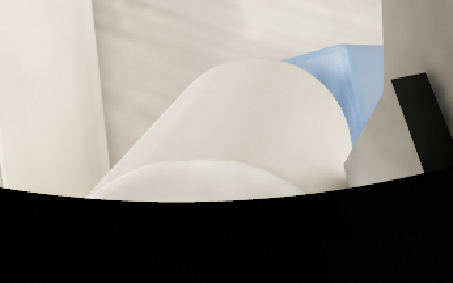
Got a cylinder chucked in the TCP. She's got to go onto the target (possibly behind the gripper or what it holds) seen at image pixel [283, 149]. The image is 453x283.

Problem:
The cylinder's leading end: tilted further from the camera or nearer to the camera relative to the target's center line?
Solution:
Further

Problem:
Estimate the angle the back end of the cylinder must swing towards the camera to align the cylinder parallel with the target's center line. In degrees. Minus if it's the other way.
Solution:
-23

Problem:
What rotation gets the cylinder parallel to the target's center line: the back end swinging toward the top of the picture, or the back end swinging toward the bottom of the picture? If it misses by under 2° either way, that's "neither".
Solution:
Up

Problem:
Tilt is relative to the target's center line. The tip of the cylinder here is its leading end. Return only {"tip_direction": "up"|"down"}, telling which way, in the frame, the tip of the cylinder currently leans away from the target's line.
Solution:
{"tip_direction": "up"}
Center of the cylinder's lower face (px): (256, 150)
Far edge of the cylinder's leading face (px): (166, 168)
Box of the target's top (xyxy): [189, 40, 387, 252]
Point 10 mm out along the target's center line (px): (255, 153)
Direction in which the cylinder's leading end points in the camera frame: [0.12, -0.11, 0.99]
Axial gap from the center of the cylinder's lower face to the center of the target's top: 9.9 mm
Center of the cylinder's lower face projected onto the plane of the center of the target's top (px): (284, 146)
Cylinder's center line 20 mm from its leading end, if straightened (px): (192, 158)
